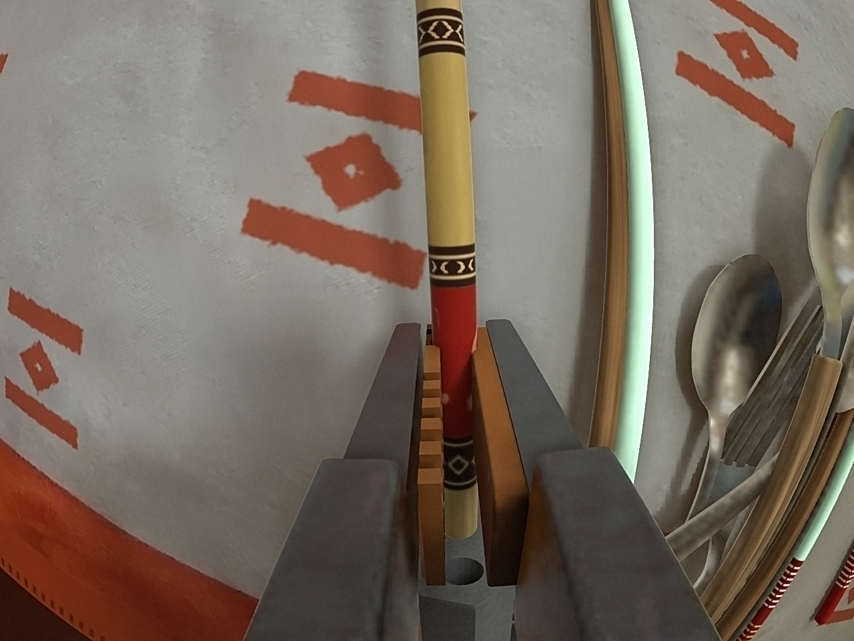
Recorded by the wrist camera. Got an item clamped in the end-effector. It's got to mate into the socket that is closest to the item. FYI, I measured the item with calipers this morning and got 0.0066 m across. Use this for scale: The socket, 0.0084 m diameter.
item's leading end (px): [459, 529]
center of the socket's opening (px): [461, 570]
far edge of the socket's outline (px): [461, 557]
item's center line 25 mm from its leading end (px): [456, 416]
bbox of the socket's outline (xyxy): [438, 557, 483, 585]
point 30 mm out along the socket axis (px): [459, 426]
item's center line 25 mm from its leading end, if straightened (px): [456, 404]
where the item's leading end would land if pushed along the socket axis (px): [459, 560]
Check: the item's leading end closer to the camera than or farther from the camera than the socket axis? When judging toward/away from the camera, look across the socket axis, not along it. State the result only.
farther
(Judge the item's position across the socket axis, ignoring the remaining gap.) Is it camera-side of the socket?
No.
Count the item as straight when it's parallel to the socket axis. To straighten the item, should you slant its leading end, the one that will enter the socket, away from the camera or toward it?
toward
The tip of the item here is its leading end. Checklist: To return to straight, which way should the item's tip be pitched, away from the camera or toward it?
The tip should be pitched 11° toward the camera.
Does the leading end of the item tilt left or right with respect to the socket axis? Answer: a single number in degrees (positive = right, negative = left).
0
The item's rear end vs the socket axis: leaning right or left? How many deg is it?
0 deg
